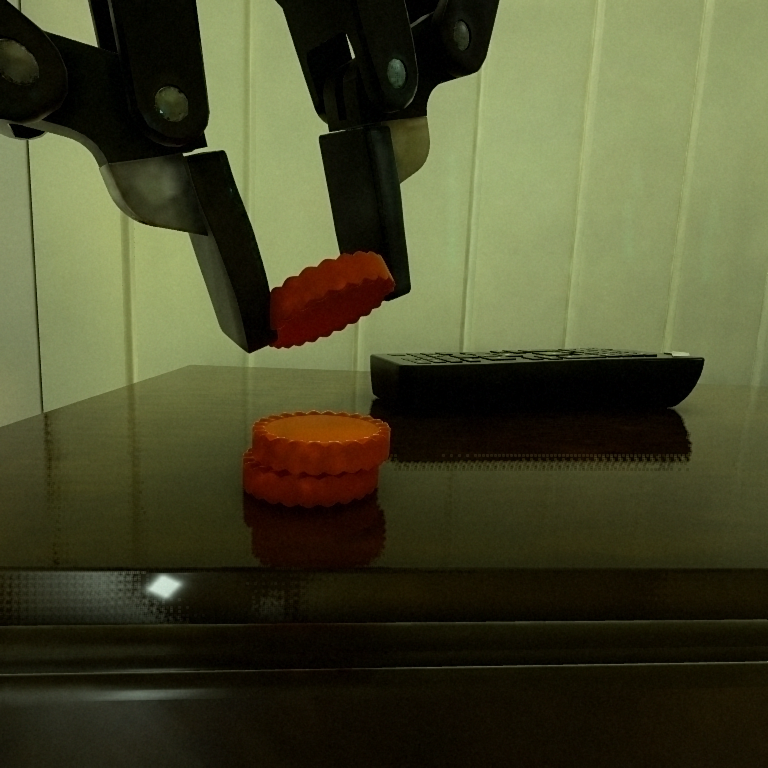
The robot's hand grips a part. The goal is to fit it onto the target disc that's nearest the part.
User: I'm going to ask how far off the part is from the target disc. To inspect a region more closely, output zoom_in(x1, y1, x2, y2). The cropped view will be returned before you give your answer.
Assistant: zoom_in(210, 240, 480, 510)
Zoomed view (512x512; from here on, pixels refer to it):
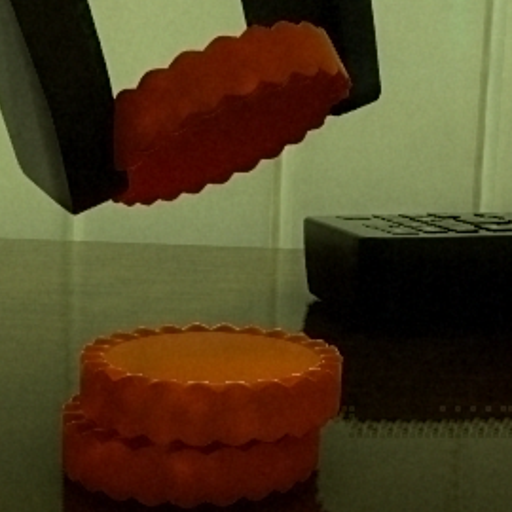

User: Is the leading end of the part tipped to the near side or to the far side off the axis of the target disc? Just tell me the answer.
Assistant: near side

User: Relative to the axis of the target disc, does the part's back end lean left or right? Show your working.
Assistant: Leading end at [233, 145]
10 mm back along its center line: [198, 73]
If it were straight, that would be at [236, 60]
The difference has a component of 38.2 px left
At about 8.45 px/mm, that's 38.2 / 8.45 = 4.5 mm
Its back end leans asin(4.5 / 10) = 27° that way, so its leading end points right
Answer: left

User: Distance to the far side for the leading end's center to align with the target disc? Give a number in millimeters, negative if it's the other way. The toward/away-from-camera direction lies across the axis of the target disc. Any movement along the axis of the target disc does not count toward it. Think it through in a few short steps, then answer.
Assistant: Leading end at [233, 145], target disc at [213, 349]
Gap along the axis ≈ 25.0 mm
Pushed straight on, it lands at [227, 349]
Its miss has a component of 0.4 px to the far side
Scale that way ≈ 1.93 px/mm
Offset = 0.4 / 1.93 = 0.2 mm
Answer: -0.2

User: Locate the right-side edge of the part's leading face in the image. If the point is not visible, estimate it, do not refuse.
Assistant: [351, 94]

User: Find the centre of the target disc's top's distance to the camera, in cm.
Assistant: 10.9 cm

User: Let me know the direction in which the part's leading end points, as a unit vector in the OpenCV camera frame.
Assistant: [0.44, 0.89, -0.09]

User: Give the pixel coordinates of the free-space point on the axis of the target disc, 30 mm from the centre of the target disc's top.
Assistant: [220, 102]

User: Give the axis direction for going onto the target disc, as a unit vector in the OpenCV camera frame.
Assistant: [-0.05, 0.99, 0.15]

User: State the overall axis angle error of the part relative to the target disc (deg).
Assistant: 32 degrees

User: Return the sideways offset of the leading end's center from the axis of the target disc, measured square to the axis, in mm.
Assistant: 1.8 mm
